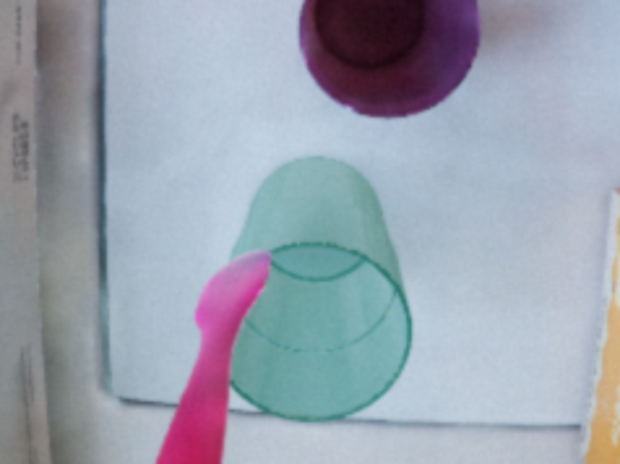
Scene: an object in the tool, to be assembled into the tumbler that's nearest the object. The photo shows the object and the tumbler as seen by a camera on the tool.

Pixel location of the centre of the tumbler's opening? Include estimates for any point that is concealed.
(310, 336)
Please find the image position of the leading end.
(240, 259)
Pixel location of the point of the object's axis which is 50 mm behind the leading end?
(224, 316)
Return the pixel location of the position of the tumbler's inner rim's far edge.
(296, 417)
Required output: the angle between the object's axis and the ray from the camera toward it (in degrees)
21°
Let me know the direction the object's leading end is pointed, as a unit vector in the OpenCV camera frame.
[0.00, -0.21, 0.98]
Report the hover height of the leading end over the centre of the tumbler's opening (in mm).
11 mm
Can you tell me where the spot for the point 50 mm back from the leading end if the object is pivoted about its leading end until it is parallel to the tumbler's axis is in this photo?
(223, 317)
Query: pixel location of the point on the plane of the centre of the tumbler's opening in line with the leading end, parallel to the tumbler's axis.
(243, 249)
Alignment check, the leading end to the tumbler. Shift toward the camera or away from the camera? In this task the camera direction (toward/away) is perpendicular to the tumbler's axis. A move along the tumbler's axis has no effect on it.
Away
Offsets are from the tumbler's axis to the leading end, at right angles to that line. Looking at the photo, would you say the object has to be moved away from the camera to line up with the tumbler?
Yes
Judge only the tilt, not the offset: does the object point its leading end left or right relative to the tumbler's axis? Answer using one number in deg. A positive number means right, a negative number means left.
0
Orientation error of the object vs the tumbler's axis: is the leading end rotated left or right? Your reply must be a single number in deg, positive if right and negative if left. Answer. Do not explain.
0
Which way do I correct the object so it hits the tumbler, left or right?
right
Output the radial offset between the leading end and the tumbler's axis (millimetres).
43 mm
